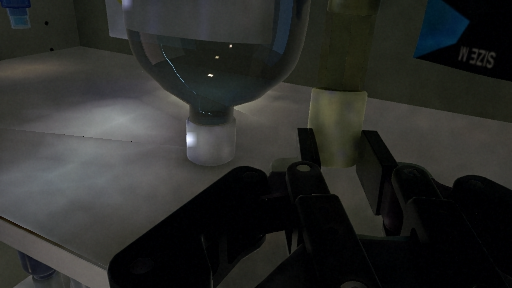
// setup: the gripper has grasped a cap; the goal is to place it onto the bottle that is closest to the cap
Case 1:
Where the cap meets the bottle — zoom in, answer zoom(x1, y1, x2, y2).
zoom(270, 60, 390, 180)
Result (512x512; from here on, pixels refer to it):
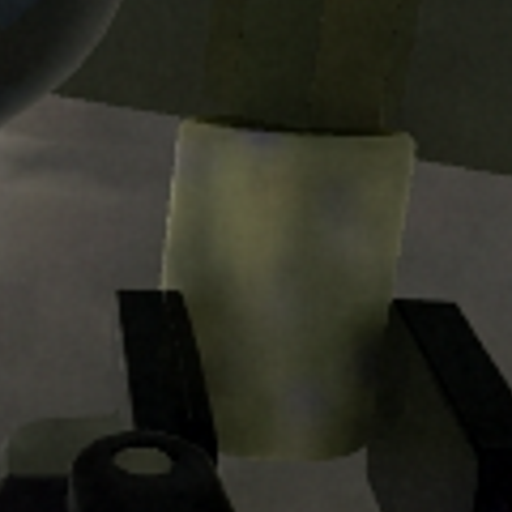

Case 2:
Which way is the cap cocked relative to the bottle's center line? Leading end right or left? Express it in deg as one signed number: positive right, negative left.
-2

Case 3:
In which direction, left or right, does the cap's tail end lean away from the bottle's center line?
Right

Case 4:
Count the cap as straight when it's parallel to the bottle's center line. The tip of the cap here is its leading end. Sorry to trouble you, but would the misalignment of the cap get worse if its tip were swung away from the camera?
Yes

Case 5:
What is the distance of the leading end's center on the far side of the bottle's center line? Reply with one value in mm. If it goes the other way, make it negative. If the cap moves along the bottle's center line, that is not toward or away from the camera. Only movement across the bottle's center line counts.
0

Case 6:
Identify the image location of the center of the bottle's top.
x=300, y=101

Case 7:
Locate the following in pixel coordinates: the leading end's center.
x=296, y=124

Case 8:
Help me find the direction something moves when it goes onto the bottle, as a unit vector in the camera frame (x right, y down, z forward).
[0.05, -0.90, -0.43]

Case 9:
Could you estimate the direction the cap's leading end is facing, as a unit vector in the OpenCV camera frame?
[0.05, -0.97, -0.24]

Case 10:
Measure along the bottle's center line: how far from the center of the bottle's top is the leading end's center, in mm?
3 mm

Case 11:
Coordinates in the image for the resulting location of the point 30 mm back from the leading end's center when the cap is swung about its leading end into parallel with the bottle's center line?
x=258, y=375

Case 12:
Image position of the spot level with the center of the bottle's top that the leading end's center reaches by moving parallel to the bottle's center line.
x=300, y=100

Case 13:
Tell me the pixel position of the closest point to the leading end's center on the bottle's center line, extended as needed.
x=296, y=125
